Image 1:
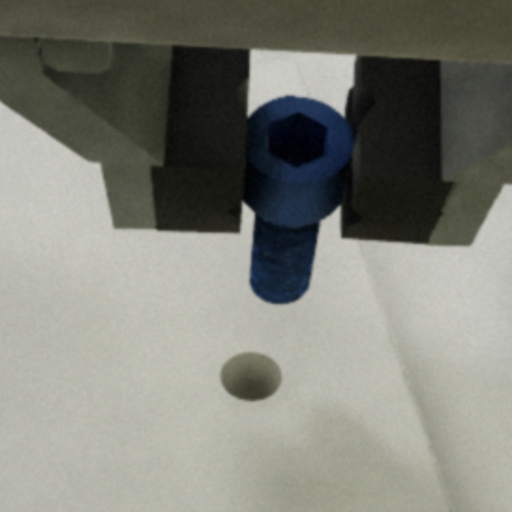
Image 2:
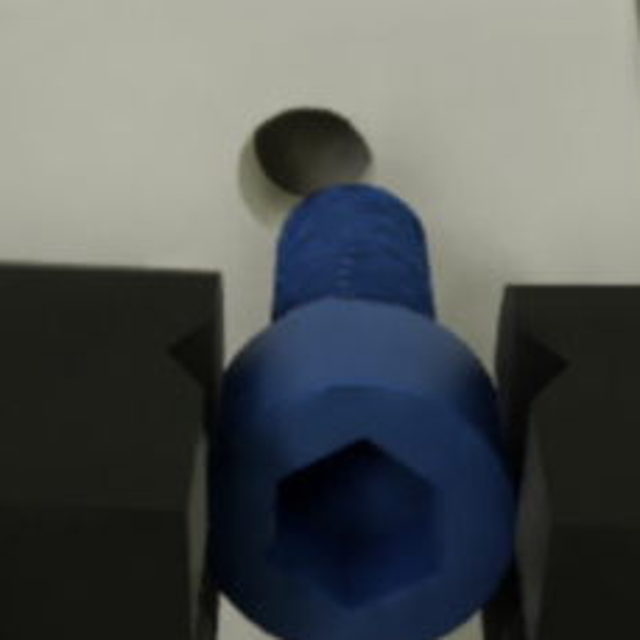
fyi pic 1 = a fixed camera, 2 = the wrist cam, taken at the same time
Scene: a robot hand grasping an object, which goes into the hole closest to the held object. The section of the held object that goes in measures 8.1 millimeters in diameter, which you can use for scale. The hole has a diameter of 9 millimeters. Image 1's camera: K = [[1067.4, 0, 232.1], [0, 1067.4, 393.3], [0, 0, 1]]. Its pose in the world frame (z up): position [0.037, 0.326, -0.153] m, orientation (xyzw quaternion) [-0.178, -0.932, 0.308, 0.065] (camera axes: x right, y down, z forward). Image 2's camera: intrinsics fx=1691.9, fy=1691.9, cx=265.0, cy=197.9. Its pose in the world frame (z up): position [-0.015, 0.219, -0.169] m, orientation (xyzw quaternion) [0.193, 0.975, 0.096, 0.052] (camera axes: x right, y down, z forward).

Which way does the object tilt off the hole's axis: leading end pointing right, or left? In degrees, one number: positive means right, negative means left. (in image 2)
-1
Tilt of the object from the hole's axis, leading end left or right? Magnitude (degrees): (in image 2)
left, 1°
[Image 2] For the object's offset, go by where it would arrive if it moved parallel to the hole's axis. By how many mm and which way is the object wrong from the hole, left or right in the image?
3.3 mm right
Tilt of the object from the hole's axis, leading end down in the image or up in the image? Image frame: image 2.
up
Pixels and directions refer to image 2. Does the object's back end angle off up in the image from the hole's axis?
no
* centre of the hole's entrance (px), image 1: (251, 375)
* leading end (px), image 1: (279, 279)
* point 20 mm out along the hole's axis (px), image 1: (254, 284)
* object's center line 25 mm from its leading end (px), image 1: (295, 156)
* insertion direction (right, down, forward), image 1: [-0.01, 0.60, 0.80]
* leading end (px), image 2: (351, 248)
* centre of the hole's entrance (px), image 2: (306, 175)
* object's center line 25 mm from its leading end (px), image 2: (356, 487)
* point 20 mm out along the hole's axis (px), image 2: (292, 245)
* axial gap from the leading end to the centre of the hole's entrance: 21.0 mm
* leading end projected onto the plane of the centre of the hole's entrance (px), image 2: (356, 173)
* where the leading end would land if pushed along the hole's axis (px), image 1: (273, 375)
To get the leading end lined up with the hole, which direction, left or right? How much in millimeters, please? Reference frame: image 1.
left, 3.3 mm
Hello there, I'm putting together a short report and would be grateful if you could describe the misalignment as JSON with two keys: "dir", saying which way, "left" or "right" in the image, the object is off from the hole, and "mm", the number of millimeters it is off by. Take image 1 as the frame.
{"dir": "right", "mm": 3.3}
